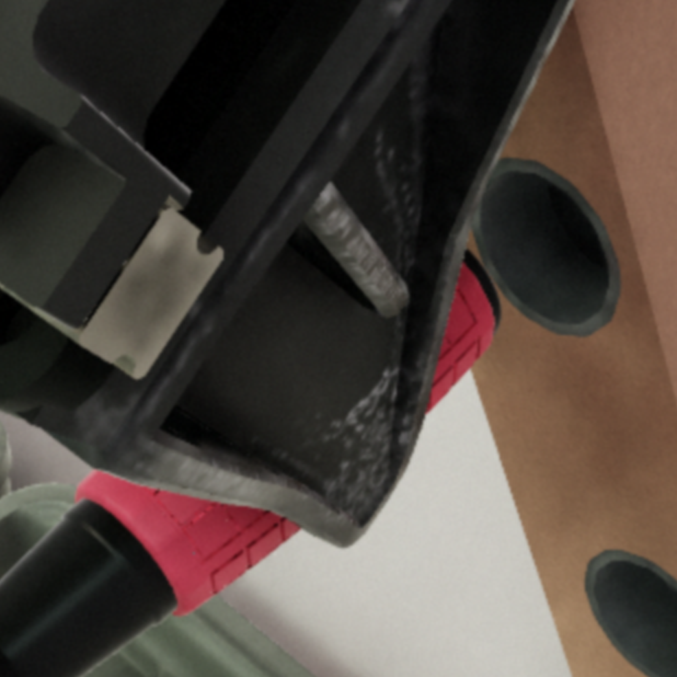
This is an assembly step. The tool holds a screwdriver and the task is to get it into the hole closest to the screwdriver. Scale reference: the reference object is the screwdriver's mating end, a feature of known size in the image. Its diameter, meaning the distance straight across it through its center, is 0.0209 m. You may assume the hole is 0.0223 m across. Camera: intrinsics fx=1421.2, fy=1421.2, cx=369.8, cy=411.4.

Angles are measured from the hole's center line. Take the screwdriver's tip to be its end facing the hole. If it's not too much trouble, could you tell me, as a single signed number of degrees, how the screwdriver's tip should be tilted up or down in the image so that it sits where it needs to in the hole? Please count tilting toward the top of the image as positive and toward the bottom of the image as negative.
-6°
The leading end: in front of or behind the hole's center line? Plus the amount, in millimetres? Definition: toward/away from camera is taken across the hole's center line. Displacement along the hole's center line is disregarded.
2 mm behind
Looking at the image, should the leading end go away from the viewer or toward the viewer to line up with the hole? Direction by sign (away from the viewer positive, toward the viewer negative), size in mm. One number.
-2
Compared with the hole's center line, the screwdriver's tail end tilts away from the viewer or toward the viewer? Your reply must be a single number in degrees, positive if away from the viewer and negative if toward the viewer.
4
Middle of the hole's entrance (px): (542, 249)
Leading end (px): (457, 275)
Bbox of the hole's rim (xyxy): [480, 172, 609, 324]
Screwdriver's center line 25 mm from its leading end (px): (320, 391)
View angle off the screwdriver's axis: 59°
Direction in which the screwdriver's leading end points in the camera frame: [0.69, -0.60, 0.41]
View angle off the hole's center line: 52°
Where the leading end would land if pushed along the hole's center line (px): (521, 232)
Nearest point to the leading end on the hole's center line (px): (477, 292)
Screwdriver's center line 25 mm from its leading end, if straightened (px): (312, 370)
